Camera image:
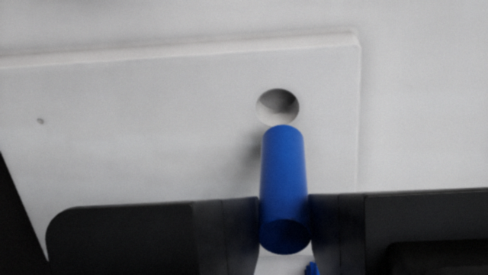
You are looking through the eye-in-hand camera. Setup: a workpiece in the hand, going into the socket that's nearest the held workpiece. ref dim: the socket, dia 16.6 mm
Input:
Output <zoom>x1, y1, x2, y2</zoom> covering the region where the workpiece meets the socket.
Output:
<zoom>180, 40, 400, 260</zoom>
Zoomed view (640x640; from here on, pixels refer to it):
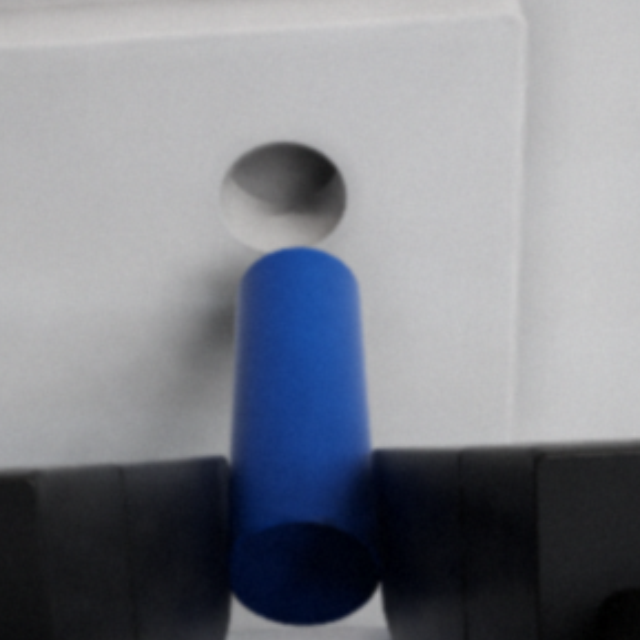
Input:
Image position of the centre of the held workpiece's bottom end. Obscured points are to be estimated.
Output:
(298, 296)
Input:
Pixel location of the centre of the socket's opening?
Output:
(282, 199)
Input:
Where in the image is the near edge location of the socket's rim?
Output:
(281, 142)
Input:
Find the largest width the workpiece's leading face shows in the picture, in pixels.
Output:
124
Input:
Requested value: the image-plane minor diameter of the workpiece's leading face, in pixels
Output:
101
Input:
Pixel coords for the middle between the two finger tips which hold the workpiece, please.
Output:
(312, 486)
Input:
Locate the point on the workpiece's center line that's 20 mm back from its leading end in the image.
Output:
(299, 393)
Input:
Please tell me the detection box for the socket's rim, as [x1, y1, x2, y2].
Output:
[220, 143, 344, 253]
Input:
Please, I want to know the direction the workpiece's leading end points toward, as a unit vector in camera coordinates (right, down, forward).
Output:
[0.05, -0.57, 0.82]
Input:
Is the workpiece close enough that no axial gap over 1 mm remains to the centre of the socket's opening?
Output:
no
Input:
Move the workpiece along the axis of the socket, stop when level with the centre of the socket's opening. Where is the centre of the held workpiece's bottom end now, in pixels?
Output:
(297, 254)
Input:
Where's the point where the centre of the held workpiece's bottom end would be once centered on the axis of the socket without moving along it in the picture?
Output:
(283, 240)
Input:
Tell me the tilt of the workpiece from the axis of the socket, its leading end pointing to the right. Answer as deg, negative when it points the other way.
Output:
0.4
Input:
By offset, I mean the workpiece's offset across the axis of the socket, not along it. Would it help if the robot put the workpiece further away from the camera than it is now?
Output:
No
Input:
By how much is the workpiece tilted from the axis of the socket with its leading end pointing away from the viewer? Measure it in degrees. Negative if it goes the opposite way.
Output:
-1.8
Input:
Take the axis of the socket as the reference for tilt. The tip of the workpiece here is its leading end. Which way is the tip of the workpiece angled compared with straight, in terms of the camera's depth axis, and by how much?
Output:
Toward the camera, 1.8°
